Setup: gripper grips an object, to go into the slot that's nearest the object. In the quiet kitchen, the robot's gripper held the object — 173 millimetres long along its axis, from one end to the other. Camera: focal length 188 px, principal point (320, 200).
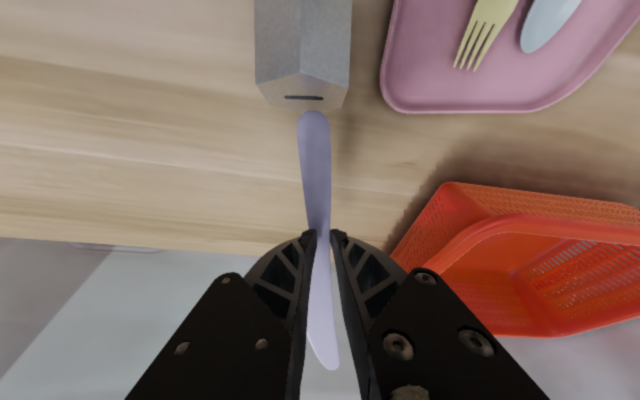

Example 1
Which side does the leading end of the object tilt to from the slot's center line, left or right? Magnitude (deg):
Left, 3.5°
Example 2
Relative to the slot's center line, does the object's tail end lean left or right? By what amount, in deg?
Right, 3.5°
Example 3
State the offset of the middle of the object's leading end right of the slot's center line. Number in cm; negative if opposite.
+0.5
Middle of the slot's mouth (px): (303, 97)
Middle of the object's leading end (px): (312, 110)
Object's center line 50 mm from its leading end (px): (316, 196)
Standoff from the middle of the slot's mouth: 0.6 cm
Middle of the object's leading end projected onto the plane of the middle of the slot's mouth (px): (313, 99)
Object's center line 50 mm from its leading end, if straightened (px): (311, 196)
